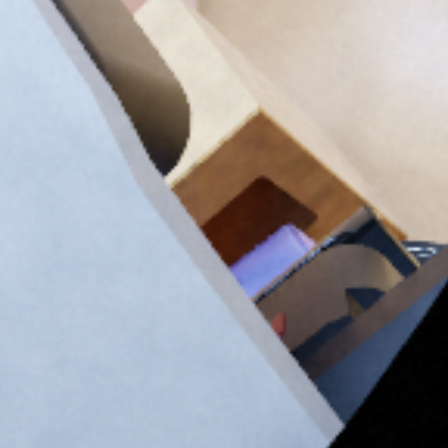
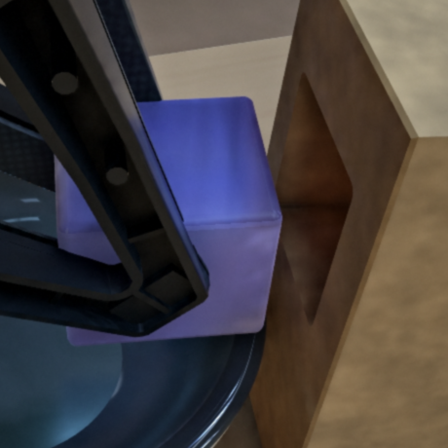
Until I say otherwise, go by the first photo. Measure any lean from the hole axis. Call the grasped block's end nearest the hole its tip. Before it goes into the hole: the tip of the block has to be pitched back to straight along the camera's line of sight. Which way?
Away from the lens
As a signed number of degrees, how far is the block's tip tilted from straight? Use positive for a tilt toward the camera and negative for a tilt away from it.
+4°
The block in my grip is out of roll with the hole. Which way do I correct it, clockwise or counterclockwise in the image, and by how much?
Counterclockwise, by 3°.
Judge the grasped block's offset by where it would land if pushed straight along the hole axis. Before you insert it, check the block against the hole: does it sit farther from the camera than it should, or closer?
Farther
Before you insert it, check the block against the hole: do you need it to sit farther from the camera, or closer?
Closer
